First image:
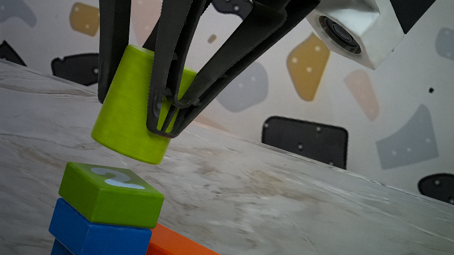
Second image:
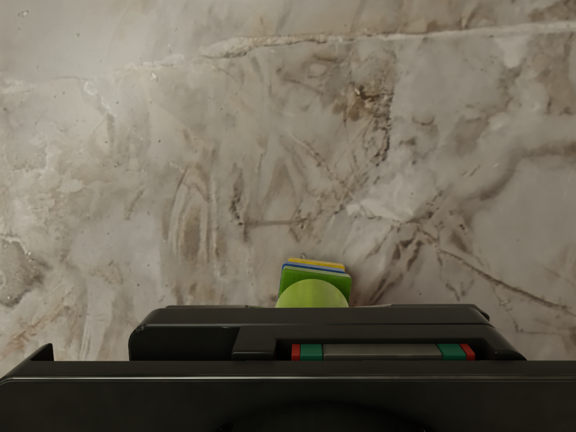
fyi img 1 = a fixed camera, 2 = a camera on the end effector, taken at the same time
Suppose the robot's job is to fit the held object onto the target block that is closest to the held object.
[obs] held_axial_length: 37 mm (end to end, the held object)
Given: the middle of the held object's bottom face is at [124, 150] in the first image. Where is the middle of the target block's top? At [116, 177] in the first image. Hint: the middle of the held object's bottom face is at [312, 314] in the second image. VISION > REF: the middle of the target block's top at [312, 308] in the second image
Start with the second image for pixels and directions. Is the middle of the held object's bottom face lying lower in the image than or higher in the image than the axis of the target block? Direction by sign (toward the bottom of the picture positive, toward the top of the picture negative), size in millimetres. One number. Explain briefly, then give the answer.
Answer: Leading end at [312, 314], target block at [312, 308]
Gap along the axis ≈ 10.9 mm
Pushed straight on, it lands at [312, 308]
Its miss has a component of 0.5 px toward the bottom of the picture
Scale that way ≈ 2.47 px/mm
Offset = 0.5 / 2.47 = 0.2 mm
Answer: 0.2
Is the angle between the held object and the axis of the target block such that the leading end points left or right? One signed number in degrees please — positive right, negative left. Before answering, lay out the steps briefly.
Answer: Leading end at [312, 314]
10 mm back along its center line: [312, 323]
If it were straight, that would be at [311, 319]
The difference has a component of 0.5 px right
At about 2.77 px/mm, that's 0.5 / 2.77 = 0.2 mm
Its back end leans asin(0.2 / 10) = 1° that way, so its leading end points left
Answer: -1
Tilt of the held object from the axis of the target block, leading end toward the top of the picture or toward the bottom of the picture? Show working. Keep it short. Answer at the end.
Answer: Leading end at [312, 314]
10 mm back along its center line: [312, 323]
If it were straight, that would be at [311, 319]
The difference has a component of 4.1 px toward the bottom of the picture
At about 2.77 px/mm, that's 4.1 / 2.77 = 1.5 mm
Its back end leans asin(1.5 / 10) = 9° that way, so its leading end points toward the top of the picture
Answer: up
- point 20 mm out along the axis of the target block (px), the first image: [131, 127]
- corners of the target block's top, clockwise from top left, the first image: [65, 160], [130, 168], [166, 195], [101, 188]
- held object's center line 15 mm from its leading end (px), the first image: [140, 113]
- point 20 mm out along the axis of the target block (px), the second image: [312, 318]
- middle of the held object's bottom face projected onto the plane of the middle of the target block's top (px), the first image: [116, 178]
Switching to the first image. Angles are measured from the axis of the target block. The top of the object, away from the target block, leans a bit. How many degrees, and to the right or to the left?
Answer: 6° to the right
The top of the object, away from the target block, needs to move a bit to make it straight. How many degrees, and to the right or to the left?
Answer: 6° to the left
